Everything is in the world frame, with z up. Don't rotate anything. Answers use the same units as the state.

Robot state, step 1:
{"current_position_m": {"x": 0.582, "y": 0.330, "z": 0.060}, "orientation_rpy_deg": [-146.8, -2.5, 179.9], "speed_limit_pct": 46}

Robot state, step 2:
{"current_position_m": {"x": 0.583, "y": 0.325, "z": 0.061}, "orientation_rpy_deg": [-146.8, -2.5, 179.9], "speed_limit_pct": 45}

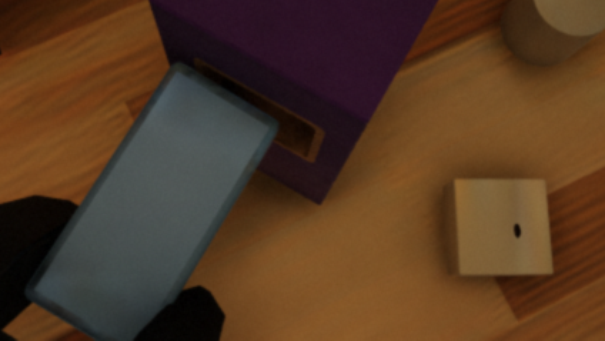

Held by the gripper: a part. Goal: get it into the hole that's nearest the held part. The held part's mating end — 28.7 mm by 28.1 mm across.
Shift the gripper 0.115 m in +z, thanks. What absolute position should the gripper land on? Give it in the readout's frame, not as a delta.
{"x": 0.583, "y": 0.325, "z": 0.176}

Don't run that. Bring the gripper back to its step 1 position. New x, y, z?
{"x": 0.582, "y": 0.330, "z": 0.060}
